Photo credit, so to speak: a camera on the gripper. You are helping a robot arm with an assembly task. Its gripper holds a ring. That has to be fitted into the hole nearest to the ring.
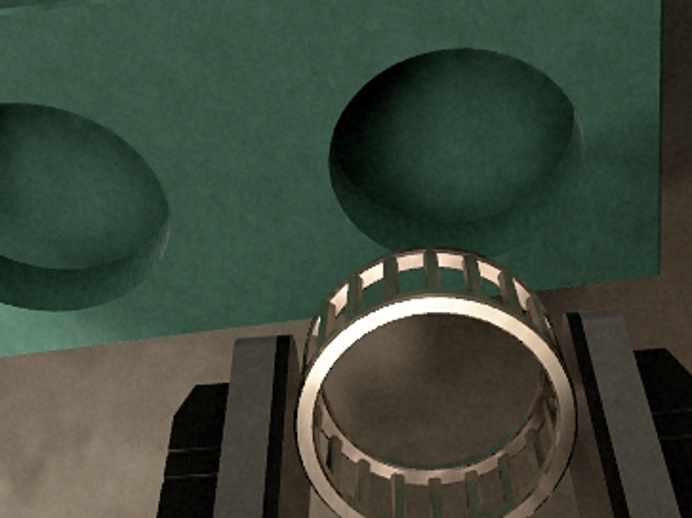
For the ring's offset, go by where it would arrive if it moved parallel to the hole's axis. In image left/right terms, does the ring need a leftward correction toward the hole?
No
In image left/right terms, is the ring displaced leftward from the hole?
Yes
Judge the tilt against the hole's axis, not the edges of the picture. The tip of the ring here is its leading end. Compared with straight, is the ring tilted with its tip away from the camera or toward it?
It's tilted with its tip away from the camera.
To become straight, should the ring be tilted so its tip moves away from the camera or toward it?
It should be tilted so its tip moves toward the camera.
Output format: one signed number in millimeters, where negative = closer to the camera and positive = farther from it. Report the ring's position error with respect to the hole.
6.9
